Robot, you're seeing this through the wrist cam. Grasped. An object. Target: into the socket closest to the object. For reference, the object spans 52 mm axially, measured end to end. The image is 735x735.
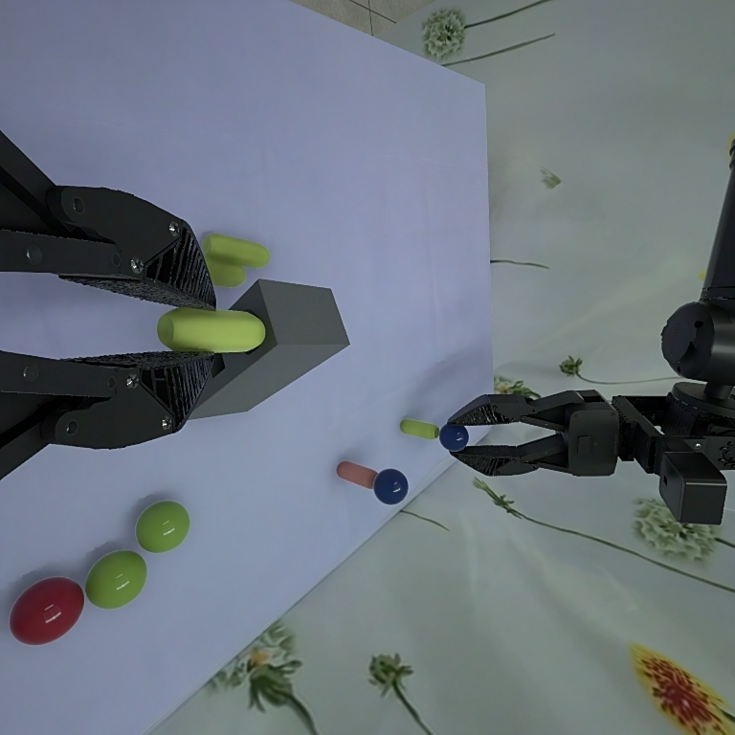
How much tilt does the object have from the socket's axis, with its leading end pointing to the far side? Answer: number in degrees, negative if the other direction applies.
9
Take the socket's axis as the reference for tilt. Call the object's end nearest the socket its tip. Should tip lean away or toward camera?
toward
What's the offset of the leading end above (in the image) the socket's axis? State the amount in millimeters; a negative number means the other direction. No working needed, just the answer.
-0.1
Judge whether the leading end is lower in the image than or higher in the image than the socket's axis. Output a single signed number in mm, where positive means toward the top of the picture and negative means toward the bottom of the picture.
-0.1
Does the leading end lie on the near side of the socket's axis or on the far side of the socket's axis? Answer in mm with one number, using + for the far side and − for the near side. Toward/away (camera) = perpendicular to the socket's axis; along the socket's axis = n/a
-9.9
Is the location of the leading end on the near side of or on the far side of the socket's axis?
near side
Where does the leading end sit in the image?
[257, 332]
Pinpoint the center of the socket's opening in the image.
[248, 331]
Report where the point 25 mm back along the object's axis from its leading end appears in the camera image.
[218, 331]
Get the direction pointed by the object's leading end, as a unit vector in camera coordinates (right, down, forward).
[0.52, -0.05, 0.85]
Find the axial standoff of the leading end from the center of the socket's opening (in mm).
1.0
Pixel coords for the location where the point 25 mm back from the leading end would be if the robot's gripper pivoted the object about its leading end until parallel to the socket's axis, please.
[213, 331]
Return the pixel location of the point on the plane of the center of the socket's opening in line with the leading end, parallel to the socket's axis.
[258, 332]
